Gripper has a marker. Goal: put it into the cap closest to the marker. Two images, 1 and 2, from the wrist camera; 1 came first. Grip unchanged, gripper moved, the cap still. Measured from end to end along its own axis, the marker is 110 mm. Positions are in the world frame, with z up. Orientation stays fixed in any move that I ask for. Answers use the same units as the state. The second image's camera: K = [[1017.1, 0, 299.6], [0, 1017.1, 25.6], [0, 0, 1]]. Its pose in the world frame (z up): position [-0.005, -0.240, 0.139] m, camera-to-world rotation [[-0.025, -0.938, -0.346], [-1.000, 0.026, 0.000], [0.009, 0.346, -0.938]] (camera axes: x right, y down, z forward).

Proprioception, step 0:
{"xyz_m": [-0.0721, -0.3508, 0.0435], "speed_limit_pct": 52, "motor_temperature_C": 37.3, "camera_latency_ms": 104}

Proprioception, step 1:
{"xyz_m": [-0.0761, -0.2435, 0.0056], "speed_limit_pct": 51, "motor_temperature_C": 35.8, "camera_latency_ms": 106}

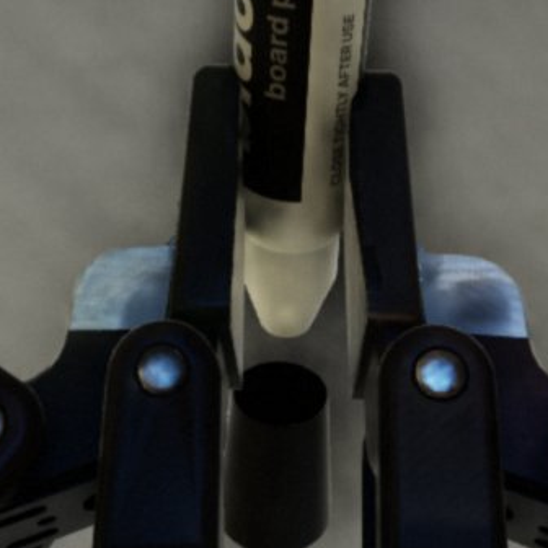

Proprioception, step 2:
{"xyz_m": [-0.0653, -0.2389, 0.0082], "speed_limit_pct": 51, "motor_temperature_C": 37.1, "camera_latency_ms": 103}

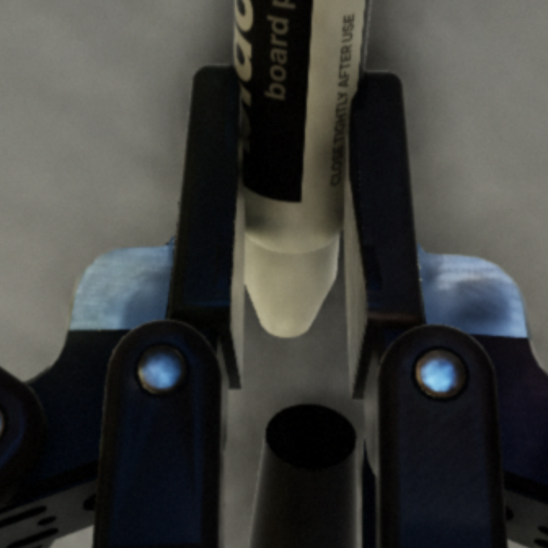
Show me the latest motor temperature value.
37.1 C
